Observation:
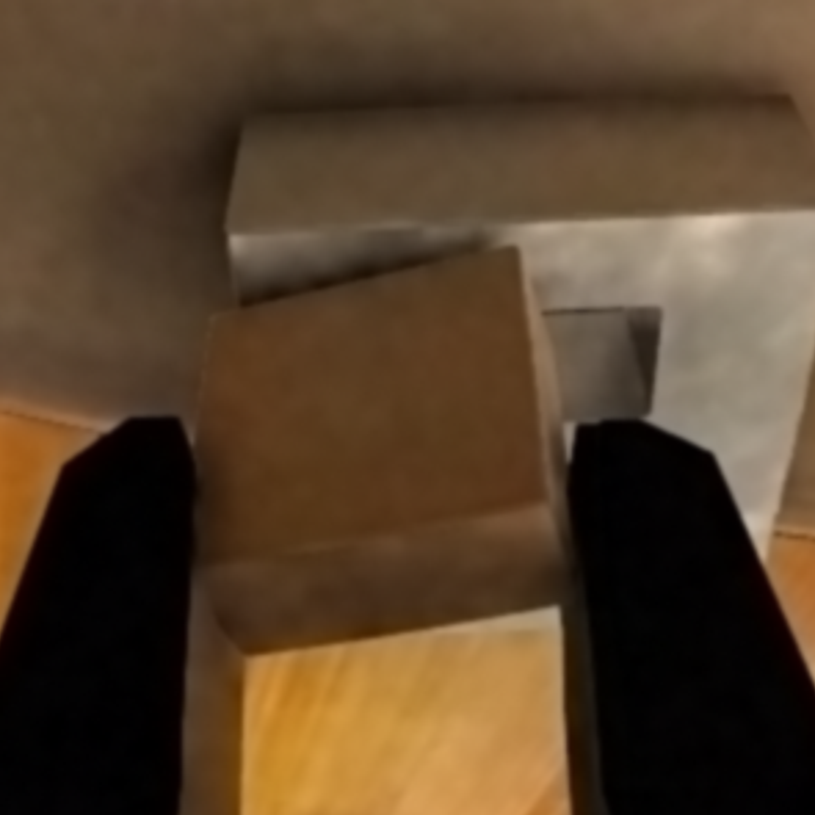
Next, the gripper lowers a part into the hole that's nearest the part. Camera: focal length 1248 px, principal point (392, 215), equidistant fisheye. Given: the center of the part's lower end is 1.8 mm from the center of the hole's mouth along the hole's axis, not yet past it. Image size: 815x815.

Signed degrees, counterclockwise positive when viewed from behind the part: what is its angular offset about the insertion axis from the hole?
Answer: +15
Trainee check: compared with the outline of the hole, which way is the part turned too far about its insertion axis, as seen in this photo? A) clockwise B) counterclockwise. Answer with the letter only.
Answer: B
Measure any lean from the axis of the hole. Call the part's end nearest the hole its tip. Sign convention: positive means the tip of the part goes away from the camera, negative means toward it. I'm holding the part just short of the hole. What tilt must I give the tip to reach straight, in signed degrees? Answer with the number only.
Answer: 4
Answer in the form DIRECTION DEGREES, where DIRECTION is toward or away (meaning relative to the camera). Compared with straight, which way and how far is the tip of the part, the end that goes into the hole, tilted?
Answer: toward 4
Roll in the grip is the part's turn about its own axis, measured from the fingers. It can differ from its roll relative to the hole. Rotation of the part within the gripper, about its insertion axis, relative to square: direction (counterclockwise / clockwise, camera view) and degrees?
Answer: counterclockwise, 15°
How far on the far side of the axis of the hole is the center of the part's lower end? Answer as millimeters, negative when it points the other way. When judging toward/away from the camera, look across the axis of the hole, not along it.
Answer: -7.9
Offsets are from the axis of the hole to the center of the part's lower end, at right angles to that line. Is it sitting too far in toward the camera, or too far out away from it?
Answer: Too far in toward the camera
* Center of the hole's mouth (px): (505, 371)
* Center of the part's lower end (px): (383, 329)
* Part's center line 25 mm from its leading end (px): (381, 550)
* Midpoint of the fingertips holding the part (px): (394, 479)
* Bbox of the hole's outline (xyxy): [345, 305, 663, 431]
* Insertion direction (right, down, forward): [0.00, -0.58, 0.82]
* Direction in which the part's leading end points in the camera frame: [0.00, -0.64, 0.77]
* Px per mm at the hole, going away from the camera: 7.4
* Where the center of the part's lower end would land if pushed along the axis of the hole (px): (383, 317)
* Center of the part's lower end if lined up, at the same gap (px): (506, 384)
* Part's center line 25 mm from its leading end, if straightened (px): (382, 535)
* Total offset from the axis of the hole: 13.9 mm
